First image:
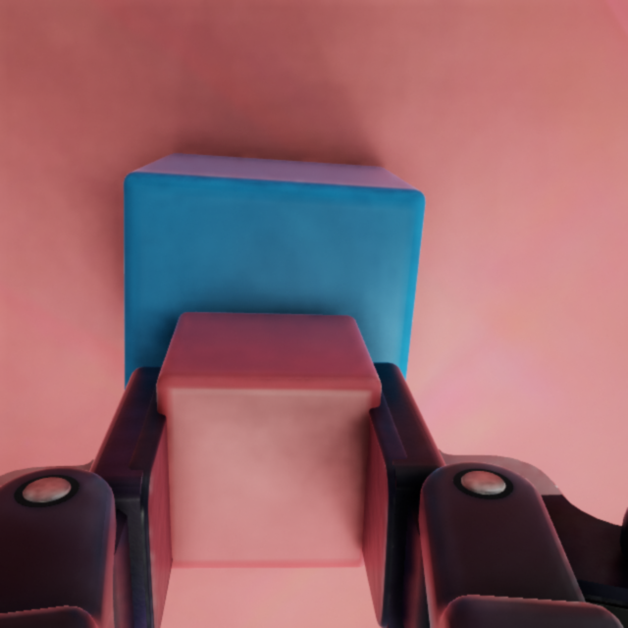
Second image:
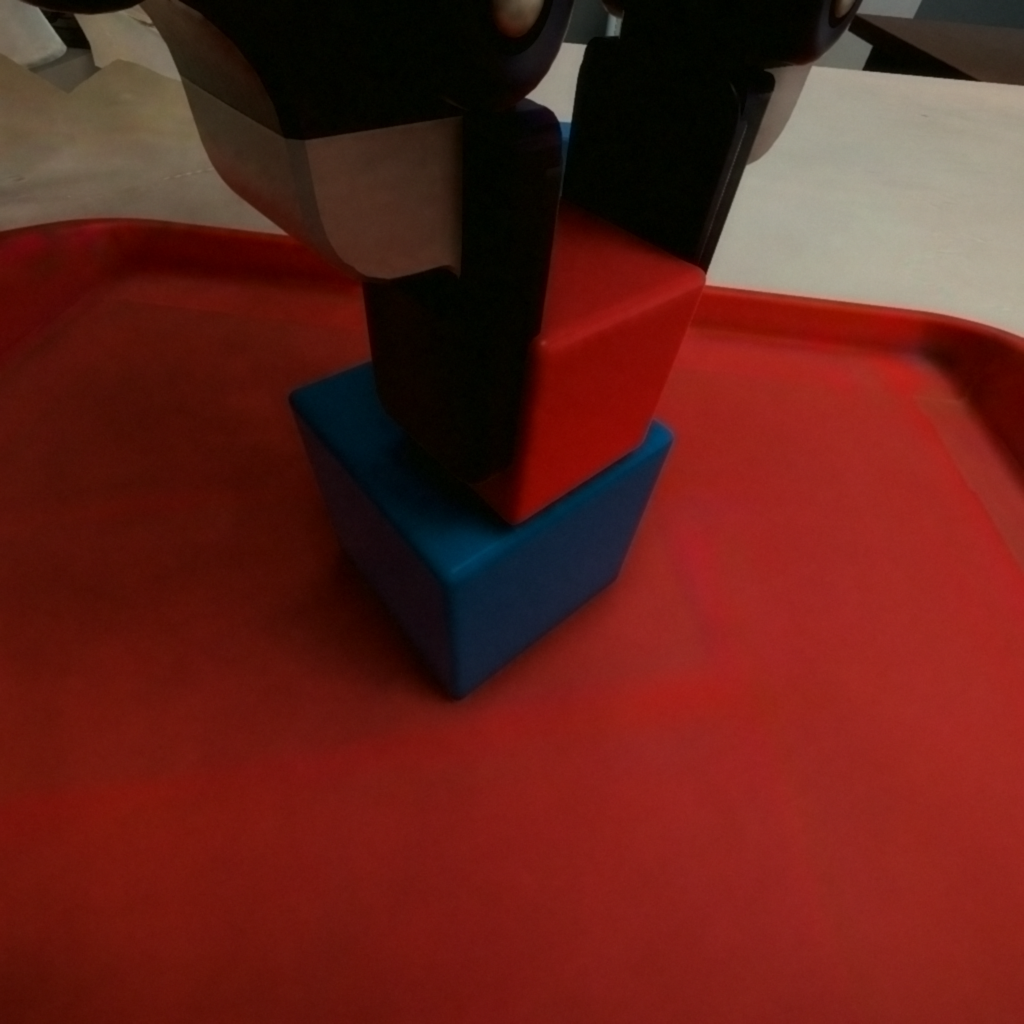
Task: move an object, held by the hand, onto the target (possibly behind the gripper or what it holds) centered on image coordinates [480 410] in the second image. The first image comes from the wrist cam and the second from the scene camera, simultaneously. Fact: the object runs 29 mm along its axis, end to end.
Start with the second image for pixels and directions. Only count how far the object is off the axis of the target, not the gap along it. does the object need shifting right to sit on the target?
no

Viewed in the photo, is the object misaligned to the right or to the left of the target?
Right

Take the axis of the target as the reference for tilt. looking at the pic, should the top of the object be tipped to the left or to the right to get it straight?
left

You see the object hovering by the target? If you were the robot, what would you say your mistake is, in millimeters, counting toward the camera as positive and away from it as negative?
+7.8 mm

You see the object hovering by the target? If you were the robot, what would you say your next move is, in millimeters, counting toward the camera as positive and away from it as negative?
-7.8 mm

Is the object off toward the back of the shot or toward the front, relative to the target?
Toward the front
